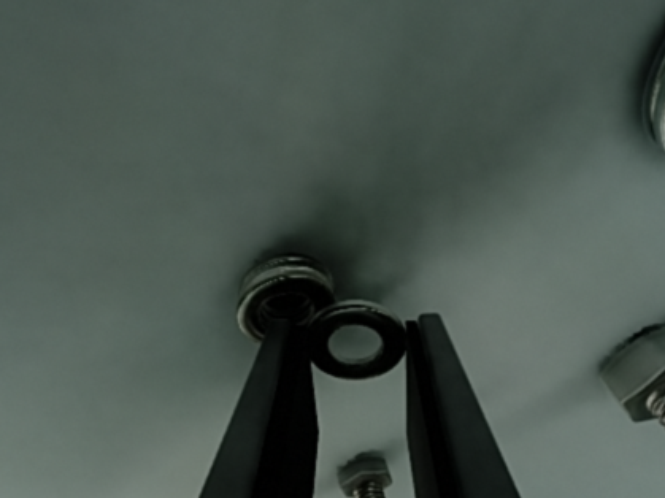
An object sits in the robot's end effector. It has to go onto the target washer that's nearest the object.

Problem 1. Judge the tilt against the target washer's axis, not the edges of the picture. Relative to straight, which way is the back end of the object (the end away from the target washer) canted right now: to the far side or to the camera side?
Camera side
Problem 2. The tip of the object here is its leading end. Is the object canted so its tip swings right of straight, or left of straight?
Right
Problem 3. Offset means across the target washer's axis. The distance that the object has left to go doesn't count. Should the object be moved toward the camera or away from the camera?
toward the camera
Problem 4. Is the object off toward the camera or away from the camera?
away from the camera
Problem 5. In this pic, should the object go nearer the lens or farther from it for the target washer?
Nearer
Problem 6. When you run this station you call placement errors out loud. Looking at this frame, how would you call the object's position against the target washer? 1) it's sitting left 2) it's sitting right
2
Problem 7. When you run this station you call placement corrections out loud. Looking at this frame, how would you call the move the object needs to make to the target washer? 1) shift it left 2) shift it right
1
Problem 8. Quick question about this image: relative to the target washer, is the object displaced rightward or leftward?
It's displaced rightward.
